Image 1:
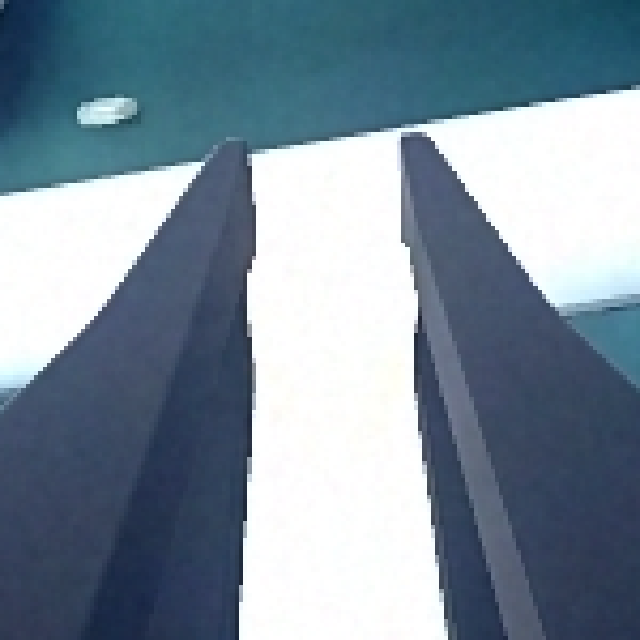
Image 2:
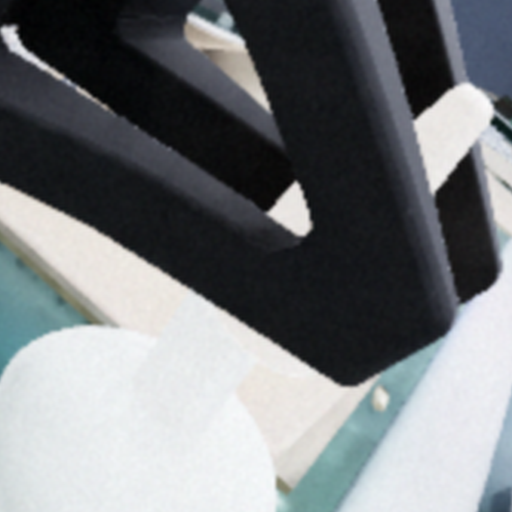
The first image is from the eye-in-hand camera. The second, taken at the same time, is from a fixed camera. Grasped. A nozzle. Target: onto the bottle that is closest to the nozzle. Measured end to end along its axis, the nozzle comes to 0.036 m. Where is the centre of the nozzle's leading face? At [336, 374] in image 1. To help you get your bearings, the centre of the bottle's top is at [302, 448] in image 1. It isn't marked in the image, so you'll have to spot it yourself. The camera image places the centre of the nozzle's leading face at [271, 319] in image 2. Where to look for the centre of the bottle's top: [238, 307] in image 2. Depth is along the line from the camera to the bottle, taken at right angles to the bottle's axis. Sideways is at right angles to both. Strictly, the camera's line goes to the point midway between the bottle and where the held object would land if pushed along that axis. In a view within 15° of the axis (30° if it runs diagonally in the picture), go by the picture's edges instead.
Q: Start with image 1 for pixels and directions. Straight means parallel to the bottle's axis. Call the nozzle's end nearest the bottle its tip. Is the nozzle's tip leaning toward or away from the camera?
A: It's leaning toward the camera.
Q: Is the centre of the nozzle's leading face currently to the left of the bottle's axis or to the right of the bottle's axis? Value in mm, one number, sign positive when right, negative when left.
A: 7
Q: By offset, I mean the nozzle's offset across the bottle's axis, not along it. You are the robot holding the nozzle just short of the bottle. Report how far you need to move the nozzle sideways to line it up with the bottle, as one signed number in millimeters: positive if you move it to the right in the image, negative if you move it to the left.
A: -7 mm
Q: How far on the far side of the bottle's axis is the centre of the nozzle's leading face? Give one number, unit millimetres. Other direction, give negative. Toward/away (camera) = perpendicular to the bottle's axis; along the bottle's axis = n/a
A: 3
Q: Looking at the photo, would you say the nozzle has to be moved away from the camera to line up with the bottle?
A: No
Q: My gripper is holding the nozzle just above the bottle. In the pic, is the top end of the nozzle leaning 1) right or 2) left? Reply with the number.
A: 1
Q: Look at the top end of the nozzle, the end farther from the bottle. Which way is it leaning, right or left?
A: Right
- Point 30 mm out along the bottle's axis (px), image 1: [234, 335]
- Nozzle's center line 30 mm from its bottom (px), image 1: [319, 207]
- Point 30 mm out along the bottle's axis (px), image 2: [381, 120]
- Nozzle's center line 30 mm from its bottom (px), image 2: [444, 141]
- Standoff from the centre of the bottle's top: 4 mm
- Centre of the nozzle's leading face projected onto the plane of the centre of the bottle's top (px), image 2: [252, 343]
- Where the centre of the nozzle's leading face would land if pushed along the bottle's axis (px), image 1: [342, 389]
